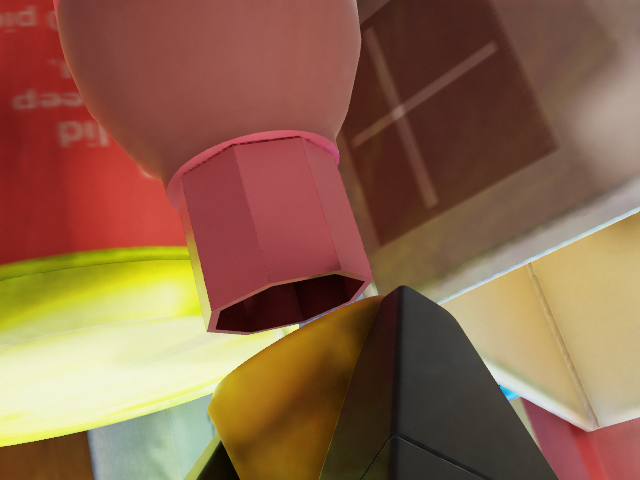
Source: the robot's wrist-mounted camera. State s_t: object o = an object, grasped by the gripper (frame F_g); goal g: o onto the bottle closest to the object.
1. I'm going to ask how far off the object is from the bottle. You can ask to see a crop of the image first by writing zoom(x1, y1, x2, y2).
zoom(110, 130, 450, 470)
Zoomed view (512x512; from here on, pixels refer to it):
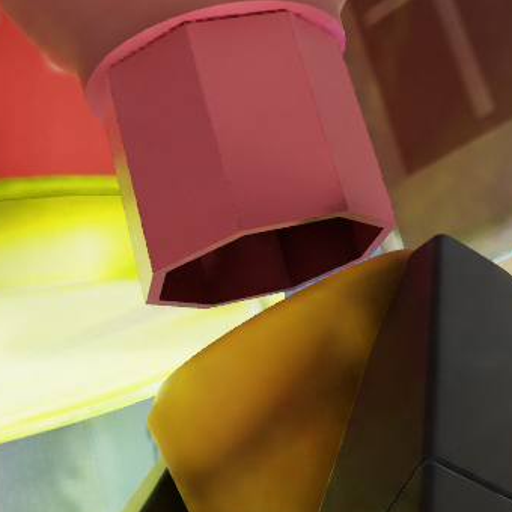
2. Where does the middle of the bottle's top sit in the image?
(270, 264)
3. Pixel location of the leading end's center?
(290, 324)
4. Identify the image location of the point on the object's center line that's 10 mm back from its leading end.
(338, 412)
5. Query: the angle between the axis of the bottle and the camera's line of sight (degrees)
75°
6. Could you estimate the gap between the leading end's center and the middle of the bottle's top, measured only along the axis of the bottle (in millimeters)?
8 mm
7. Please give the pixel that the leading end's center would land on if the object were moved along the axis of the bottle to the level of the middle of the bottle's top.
(271, 254)
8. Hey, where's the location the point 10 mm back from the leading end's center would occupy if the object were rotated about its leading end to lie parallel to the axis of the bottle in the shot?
(317, 421)
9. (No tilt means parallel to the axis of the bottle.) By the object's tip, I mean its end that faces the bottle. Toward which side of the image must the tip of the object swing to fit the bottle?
Right
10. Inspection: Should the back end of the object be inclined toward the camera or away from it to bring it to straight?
The back end should be inclined 3° toward the camera.
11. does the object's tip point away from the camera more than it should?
no
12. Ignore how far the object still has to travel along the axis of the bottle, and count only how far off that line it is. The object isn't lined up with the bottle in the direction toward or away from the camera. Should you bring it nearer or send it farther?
Farther
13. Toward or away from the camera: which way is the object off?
Toward the camera
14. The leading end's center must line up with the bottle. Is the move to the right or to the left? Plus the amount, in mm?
0 mm
